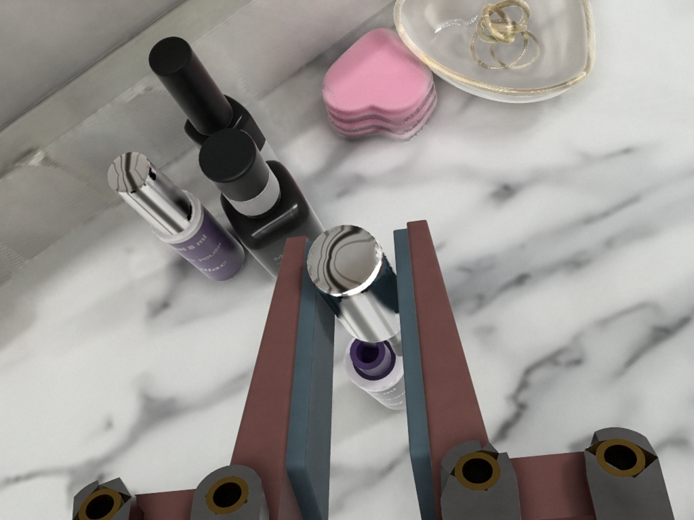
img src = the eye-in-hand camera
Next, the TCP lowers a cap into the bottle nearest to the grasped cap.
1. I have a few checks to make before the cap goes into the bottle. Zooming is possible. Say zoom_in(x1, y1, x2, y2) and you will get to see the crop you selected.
zoom_in(320, 290, 460, 430)
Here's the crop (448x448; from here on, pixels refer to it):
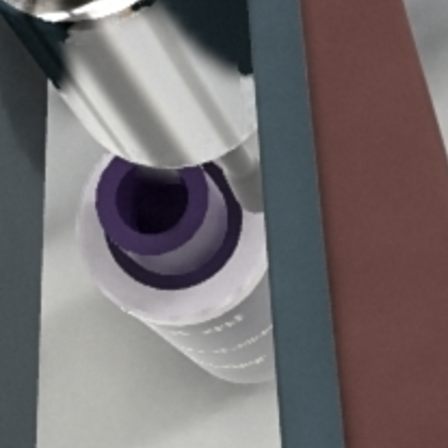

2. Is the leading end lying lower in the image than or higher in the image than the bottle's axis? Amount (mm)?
1.1 mm lower

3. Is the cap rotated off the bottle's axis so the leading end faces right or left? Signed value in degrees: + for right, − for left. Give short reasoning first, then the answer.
Leading end at [257, 192]
50 mm back along its center line: [168, 51]
If it were straight, that would be at [177, 52]
The difference has a component of 8.8 px left
At about 13.69 px/mm, that's 8.8 / 13.69 = 0.6 mm
Its top leans asin(0.6 / 50) = 1° that way, so its leading end points right
Final answer: 1
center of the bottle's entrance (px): [152, 198]
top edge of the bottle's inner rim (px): [151, 161]
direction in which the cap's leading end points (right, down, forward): [0.20, 0.32, 0.93]
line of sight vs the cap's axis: 14°
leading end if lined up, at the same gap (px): [142, 185]
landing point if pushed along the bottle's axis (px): [264, 205]
